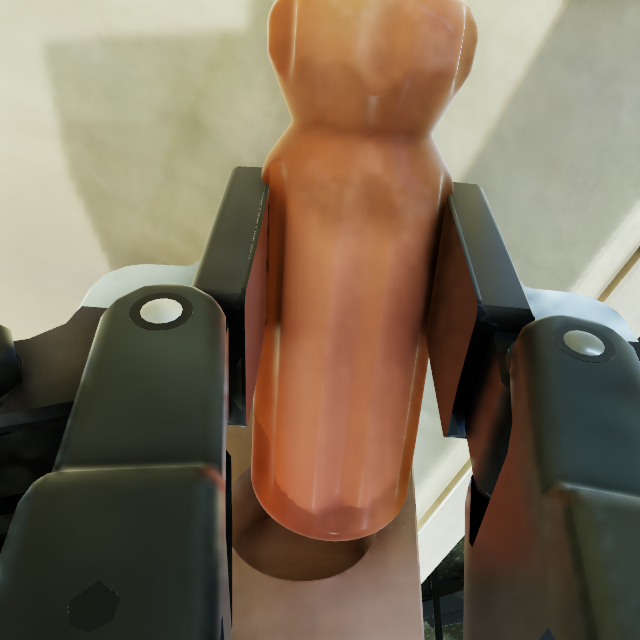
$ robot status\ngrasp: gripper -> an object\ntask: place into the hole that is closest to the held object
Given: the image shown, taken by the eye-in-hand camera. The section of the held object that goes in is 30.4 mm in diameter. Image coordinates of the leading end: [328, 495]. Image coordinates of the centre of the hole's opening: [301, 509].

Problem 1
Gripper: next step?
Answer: Swing the object's tail end 10 deg closer to the camera, pivoting on its leading end. Shift the object 5.3 mm left and 1.9 mm farther from the camera. Then push it straight in.
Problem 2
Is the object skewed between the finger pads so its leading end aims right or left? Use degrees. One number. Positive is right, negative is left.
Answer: 0
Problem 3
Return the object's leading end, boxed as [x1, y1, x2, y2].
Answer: [258, 453, 396, 547]
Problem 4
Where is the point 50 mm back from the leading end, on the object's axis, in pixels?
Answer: [352, 252]
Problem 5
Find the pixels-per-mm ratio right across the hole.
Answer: 4.8
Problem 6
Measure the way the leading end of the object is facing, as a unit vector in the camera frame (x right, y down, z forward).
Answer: [-0.07, 0.91, 0.40]
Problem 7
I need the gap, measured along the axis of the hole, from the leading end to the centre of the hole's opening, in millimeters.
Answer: 7.2 mm
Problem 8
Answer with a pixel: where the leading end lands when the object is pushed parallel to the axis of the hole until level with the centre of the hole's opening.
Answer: [326, 518]
